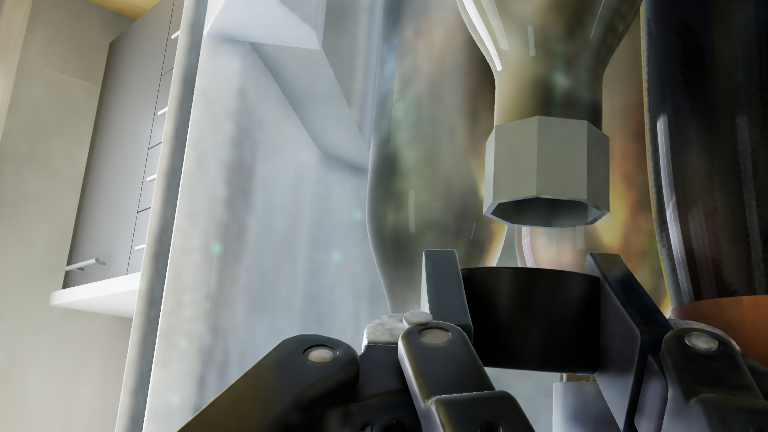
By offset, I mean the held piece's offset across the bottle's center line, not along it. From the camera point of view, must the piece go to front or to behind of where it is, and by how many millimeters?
To front, 7.5 mm
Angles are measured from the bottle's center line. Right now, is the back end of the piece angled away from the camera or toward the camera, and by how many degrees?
Away from the camera, 5 degrees
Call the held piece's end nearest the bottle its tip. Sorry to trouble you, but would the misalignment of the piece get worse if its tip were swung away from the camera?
No
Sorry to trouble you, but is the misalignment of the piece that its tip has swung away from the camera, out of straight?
No
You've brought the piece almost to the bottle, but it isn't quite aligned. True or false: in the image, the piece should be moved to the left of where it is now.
False
